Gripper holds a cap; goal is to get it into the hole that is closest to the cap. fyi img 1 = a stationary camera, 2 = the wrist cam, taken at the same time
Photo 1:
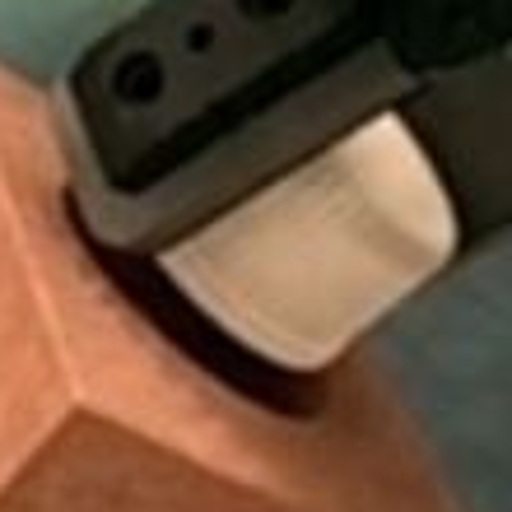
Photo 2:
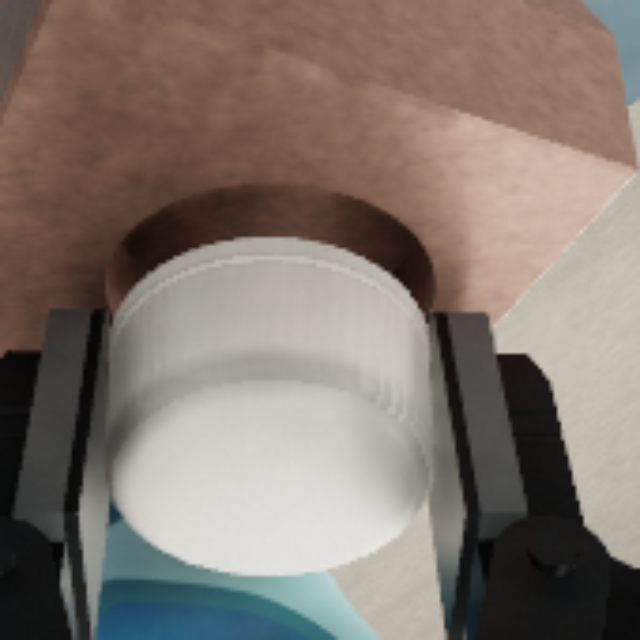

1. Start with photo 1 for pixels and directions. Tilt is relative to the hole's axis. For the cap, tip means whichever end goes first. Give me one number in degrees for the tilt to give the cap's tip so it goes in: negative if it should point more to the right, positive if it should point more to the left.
-6.7°
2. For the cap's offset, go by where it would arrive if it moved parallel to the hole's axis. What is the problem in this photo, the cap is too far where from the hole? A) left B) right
A
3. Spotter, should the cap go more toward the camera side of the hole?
Yes
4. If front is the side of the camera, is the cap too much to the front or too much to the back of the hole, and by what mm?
Too much to the back, 2 mm.
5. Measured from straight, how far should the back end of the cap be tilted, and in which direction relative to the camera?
3.7°, away from the camera
